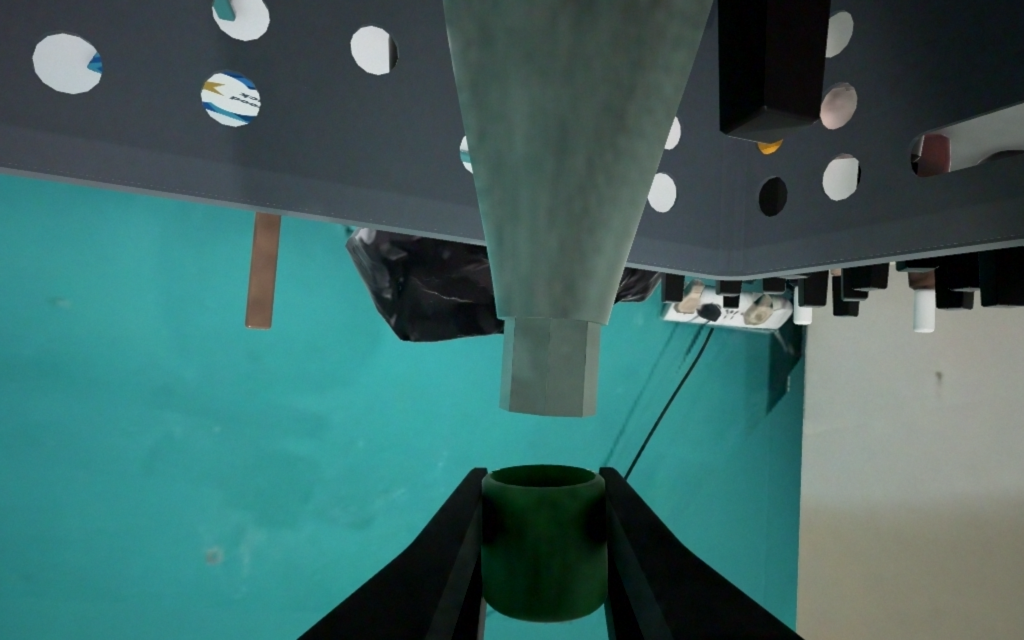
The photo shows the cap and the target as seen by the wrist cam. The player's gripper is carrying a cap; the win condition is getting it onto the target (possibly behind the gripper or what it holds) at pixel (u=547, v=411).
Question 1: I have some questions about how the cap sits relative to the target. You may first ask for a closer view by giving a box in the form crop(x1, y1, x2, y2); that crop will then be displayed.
crop(400, 350, 690, 640)
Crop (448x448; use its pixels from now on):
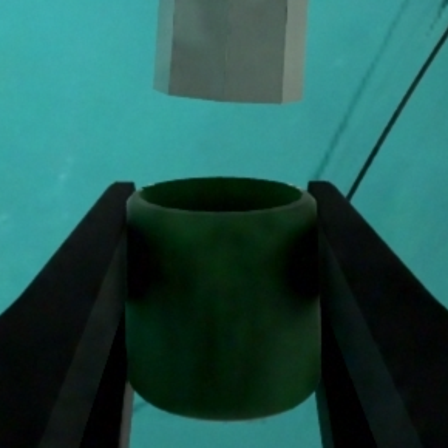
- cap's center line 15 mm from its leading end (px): (222, 321)
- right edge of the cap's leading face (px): (316, 192)
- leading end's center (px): (220, 192)
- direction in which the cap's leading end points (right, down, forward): [-0.01, -1.00, 0.06]
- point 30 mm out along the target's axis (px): (211, 348)
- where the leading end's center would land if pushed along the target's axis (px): (226, 95)
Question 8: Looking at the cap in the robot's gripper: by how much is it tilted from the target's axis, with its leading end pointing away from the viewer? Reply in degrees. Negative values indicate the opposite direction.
-1
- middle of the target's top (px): (227, 94)
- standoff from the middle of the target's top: 11.5 mm
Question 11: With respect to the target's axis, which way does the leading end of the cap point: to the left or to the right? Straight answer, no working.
left
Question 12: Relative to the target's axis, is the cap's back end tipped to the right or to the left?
right
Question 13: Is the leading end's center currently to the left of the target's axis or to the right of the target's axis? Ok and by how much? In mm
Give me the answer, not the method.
0.1 mm left
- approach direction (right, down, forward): [0.07, -1.00, 0.06]
